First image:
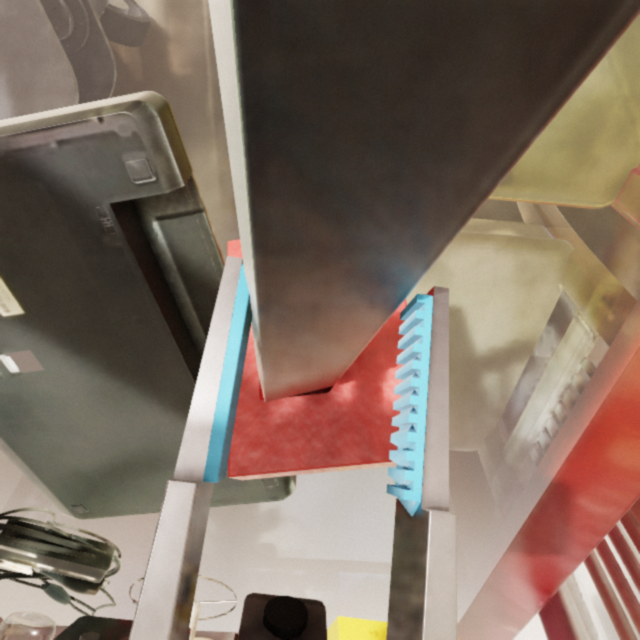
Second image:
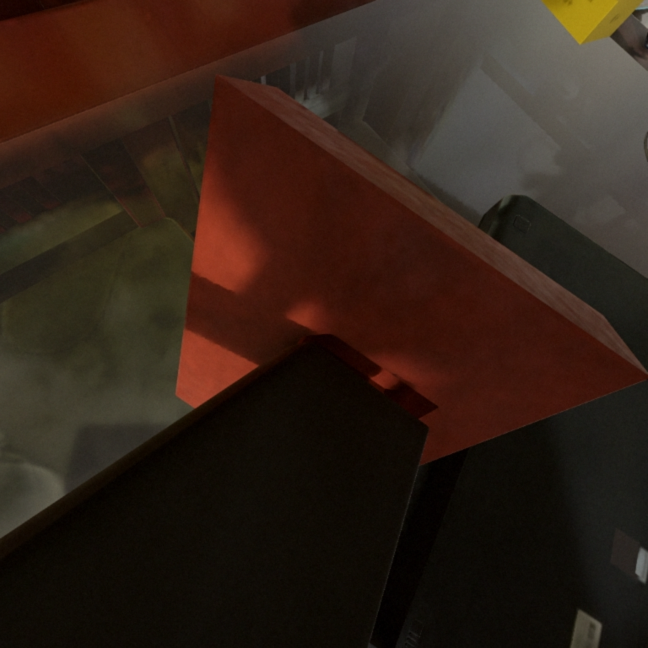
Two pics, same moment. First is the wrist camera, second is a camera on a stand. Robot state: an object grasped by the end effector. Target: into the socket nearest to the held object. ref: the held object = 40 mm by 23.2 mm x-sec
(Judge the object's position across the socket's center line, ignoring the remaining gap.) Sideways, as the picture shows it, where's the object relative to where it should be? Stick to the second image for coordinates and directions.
Too far left

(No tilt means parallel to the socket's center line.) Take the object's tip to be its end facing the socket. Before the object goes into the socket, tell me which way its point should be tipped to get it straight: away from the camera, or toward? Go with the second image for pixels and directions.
Toward

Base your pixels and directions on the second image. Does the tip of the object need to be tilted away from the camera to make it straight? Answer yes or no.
no

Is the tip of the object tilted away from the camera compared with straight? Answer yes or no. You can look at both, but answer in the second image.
yes

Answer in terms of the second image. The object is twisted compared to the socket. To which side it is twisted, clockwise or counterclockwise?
Counterclockwise

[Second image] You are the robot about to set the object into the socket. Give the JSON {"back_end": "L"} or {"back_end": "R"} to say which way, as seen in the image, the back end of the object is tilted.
{"back_end": "L"}

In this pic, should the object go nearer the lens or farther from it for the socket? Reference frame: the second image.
Farther

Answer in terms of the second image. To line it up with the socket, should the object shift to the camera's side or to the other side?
the other side

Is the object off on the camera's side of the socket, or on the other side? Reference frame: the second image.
the camera's side
